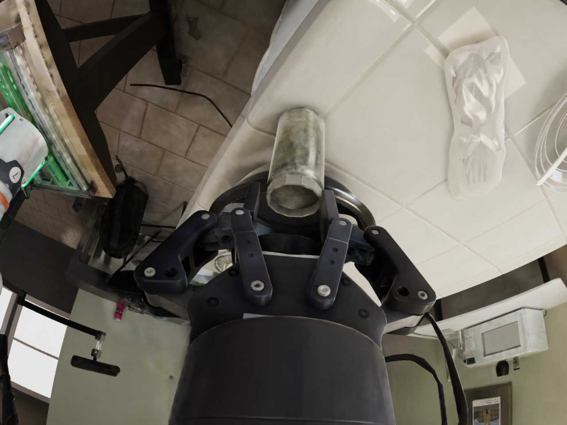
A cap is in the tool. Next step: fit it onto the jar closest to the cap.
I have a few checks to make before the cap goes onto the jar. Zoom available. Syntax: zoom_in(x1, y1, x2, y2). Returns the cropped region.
zoom_in(220, 150, 380, 310)
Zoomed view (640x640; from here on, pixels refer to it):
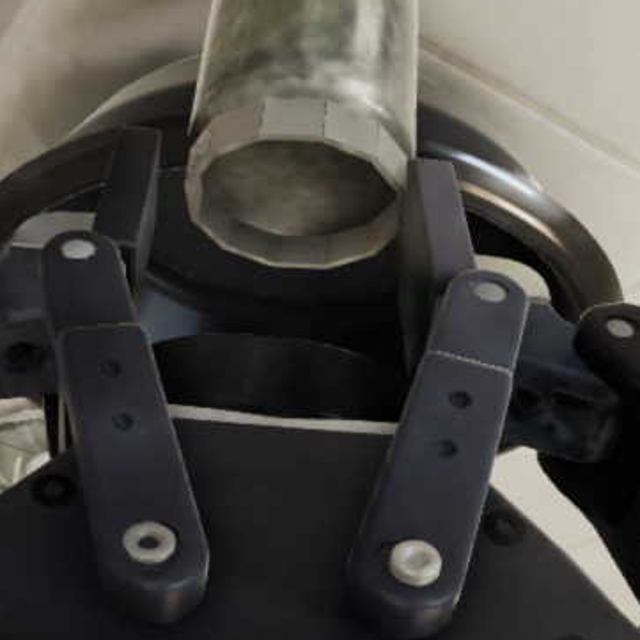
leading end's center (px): (267, 388)
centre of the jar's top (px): (295, 206)
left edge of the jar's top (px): (184, 195)
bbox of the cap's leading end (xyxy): [122, 332, 412, 432]
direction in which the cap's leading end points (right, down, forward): [0.10, -0.89, 0.43]
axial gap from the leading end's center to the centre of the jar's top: 37.1 mm
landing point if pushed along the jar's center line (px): (287, 195)
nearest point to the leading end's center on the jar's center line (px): (276, 398)

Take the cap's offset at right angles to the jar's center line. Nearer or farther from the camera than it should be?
nearer

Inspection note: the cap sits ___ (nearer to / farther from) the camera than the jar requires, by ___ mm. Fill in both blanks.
Nearer to, 2.9 mm

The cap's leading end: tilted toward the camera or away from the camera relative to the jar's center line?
toward

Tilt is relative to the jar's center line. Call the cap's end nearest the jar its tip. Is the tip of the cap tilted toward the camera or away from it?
toward

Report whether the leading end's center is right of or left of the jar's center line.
left

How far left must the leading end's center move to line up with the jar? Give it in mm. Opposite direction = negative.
-1.6
